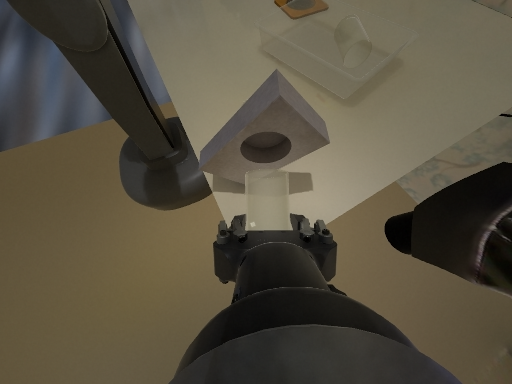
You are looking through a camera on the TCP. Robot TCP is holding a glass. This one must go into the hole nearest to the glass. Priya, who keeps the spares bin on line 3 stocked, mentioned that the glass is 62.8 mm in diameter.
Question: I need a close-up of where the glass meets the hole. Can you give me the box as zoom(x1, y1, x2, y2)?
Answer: zoom(190, 90, 350, 250)
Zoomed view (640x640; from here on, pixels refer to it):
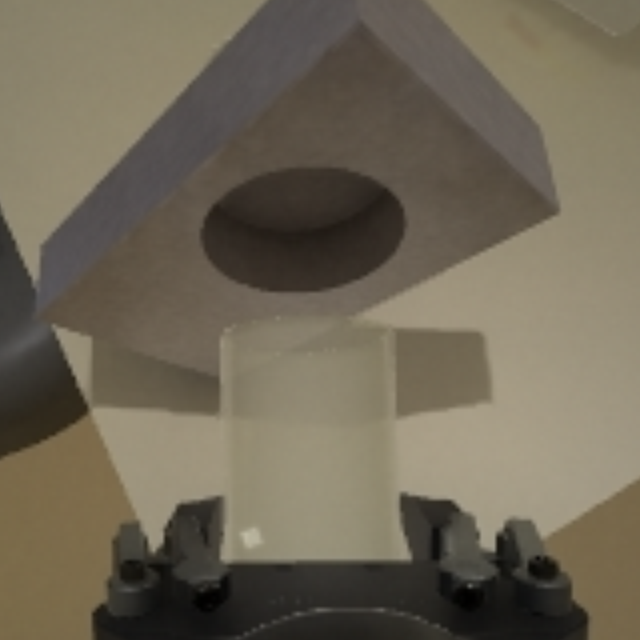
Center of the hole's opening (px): (302, 239)
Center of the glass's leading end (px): (306, 336)
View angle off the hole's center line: 54°
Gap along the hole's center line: 18.3 mm
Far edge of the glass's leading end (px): (308, 353)
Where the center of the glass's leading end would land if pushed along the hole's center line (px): (303, 293)
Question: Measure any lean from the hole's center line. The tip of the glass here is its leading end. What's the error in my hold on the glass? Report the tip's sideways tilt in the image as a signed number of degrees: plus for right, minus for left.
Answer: 2°
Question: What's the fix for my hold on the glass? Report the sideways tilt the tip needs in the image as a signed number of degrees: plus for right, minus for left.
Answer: -2°
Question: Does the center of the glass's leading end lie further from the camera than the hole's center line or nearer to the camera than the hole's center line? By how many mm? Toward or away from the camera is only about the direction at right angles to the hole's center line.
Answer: Further, 33.2 mm
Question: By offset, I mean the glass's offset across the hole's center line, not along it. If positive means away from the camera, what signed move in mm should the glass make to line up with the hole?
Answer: -33.2 mm
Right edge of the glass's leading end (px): (392, 333)
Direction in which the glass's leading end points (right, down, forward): [-0.02, -0.99, 0.11]
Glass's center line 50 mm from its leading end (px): (309, 473)
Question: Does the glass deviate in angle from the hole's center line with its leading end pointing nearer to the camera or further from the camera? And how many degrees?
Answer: Nearer, 15°
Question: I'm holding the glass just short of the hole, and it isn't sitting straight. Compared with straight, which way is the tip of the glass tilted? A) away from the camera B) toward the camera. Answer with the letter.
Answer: B
